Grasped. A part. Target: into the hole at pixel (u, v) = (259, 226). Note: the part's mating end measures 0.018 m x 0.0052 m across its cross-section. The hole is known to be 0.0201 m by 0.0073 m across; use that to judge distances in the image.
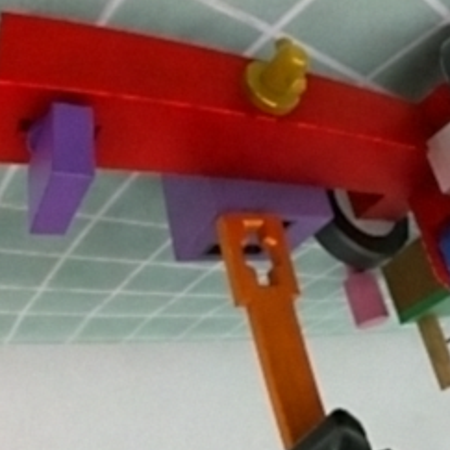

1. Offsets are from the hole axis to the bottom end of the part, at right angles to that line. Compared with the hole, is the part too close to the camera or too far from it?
Too close
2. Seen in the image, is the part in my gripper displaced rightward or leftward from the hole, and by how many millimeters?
Leftward, 3 mm
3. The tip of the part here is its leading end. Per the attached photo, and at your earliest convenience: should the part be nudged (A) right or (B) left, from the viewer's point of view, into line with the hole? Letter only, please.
A
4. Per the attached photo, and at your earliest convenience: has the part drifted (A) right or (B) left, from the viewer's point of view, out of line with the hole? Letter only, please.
B
